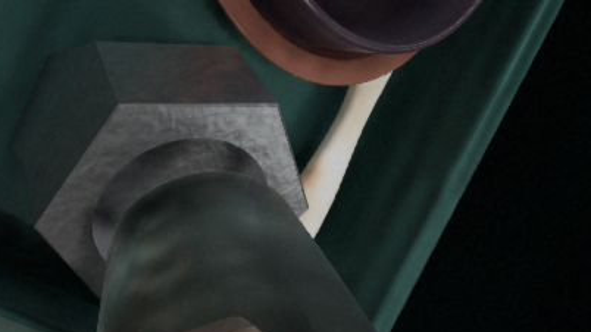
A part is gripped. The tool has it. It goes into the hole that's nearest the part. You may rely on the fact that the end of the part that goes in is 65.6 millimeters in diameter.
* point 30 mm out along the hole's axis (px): (208, 276)
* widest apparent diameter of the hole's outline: 182 px
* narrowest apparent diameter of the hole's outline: 135 px

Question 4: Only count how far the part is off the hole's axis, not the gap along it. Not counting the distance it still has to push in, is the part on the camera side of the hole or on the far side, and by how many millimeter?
On the camera side, 18.6 mm.
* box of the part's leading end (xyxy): [110, 167, 290, 301]
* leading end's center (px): (202, 242)
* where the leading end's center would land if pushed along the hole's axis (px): (174, 178)
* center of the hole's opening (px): (183, 217)
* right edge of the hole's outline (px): (268, 181)
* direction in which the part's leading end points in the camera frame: [-0.17, -0.73, 0.66]
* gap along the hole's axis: 32.4 mm
